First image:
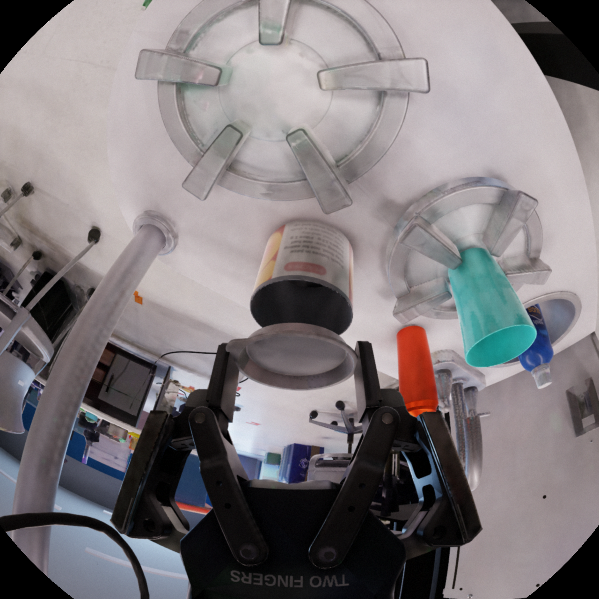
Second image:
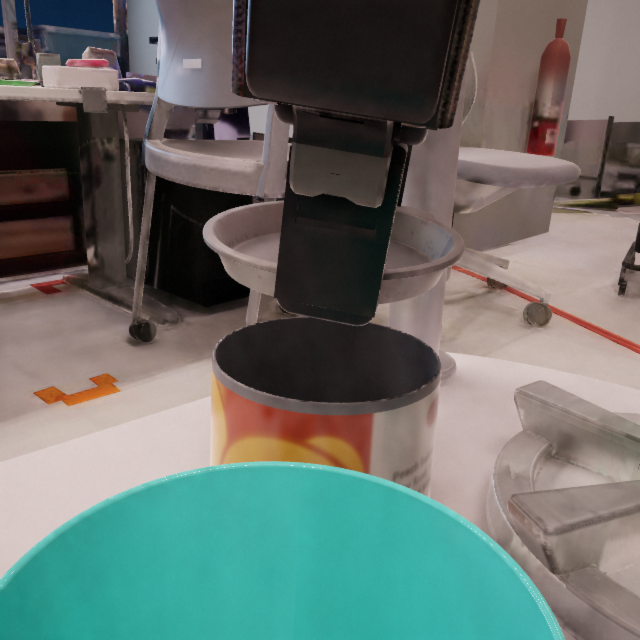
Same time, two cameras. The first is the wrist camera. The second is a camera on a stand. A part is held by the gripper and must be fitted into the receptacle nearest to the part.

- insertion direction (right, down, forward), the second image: [-0.05, 0.94, 0.33]
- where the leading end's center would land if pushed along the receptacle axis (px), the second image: [327, 354]
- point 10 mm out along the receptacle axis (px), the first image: [298, 329]
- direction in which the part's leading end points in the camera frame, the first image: [0.04, -0.75, 0.66]
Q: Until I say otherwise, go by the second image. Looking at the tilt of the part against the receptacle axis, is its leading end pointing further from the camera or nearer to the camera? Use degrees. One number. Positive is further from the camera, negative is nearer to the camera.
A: 5
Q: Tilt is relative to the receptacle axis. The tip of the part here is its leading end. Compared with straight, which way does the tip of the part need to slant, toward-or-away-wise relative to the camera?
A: Toward the camera
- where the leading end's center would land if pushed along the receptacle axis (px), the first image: [301, 315]
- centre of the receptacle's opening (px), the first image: [300, 315]
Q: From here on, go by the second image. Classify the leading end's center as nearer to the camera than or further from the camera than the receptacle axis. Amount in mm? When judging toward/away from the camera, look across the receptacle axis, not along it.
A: 1 mm nearer
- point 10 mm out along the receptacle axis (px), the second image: [328, 318]
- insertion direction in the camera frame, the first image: [0.12, -0.76, 0.64]
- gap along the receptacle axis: 25 mm
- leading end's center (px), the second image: [331, 264]
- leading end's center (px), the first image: [296, 352]
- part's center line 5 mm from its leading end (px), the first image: [295, 361]
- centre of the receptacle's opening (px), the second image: [326, 353]
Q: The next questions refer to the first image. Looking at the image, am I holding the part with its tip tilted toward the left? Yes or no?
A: Yes
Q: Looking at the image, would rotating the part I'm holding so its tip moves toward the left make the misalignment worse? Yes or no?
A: Yes
